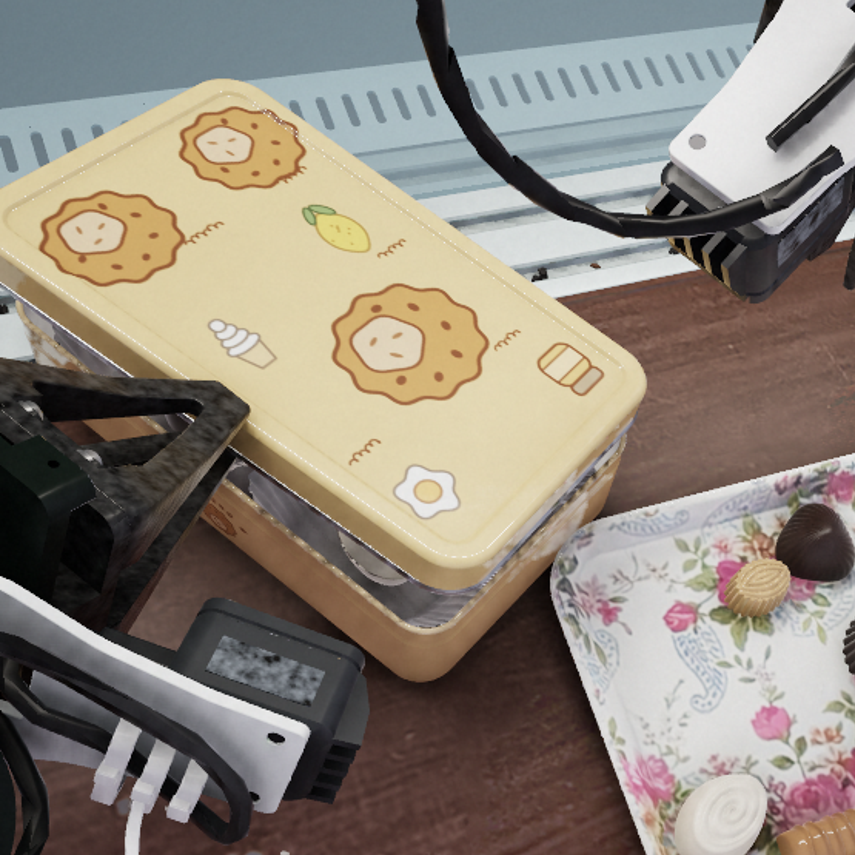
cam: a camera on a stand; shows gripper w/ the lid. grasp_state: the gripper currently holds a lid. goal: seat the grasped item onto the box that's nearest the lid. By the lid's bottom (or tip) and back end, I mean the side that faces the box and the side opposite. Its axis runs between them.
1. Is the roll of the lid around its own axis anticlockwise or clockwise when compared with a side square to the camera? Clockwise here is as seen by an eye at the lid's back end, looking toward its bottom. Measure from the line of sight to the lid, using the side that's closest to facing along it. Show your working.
Across its bottom, its midline runs from (99, 168) to (563, 499)
Square to the camera, that would run from (7, 268) to (609, 389)
So it's rolled about 33° clockwise
Final answer: clockwise
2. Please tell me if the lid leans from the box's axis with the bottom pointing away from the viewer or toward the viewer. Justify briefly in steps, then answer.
Bottom at (331, 333)
10 mm back along its center line: (334, 314)
If it were straight, that would be at (330, 317)
The difference has a component of 3.1 px away from the viewer
At about 2.51 px/mm, that's 3.1 / 2.51 = 1.2 mm
Its back end leans asin(1.2 / 10) = 7° that way, so its bottom points toward the viewer
Final answer: toward
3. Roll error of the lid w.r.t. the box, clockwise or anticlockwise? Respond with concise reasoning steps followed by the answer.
Across its bottom, its midline runs from (99, 168) to (563, 499)
Matched to the box, that would run from (113, 160) to (553, 510)
So it's rolled about 4° anticlockwise
Final answer: anticlockwise
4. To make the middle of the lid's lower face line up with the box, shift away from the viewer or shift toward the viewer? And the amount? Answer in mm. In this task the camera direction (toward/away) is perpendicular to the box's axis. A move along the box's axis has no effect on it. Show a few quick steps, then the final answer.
Bottom at (331, 333), box at (335, 370)
Gap along the axis ≈ 21.5 mm
Pushed straight on, it lands at (332, 367)
Its miss has a component of 2.7 px away from the viewer
Scale that way ≈ 2.41 px/mm
Offset = 2.7 / 2.41 = 1.1 mm
Final answer: 1.1 mm toward
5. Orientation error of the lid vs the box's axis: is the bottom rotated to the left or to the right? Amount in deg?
7 deg left
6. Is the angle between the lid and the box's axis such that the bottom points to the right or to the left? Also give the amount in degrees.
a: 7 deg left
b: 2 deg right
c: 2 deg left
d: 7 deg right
a
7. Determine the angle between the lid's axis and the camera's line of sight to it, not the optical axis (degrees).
41
